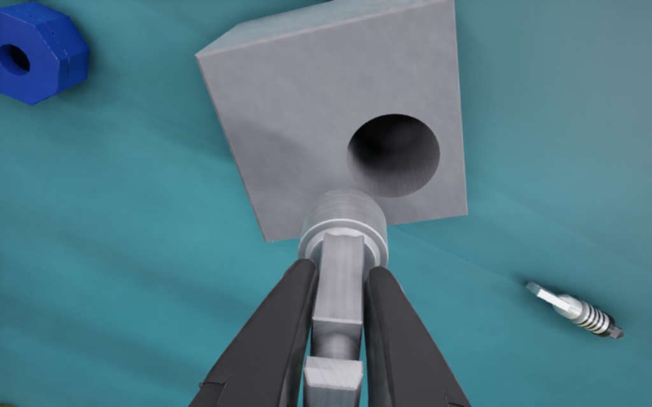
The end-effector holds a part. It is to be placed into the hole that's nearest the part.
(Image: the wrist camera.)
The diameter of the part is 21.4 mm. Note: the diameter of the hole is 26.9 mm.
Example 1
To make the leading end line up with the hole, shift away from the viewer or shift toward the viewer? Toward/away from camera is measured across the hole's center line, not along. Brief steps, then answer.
Leading end at (345, 219), hole at (392, 158)
Gap along the axis ≈ 18.5 mm
Pushed straight in, it lands at (348, 185)
Its miss has a component of 26.2 px away from the viewer
Scale that way ≈ 2.96 px/mm
Offset = 26.2 / 2.96 = 8.9 mm
Answer: Toward
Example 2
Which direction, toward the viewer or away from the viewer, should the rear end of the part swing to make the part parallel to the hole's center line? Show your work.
If it were straight, the part would be seen about 35° from end-on
It's seen about 33° from end-on
Its rear end leans 35 - 33 = 2° toward the viewer, so its leading end points away from the viewer
Answer: Away
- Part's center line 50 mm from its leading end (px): (332, 380)
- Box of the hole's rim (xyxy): [345, 113, 439, 197]
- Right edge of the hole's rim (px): (439, 157)
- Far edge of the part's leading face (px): (347, 250)
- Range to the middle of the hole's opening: 12.5 cm
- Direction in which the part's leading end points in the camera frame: [0.08, -0.50, 0.86]
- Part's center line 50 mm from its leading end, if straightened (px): (333, 387)
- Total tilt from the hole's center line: 2 degrees
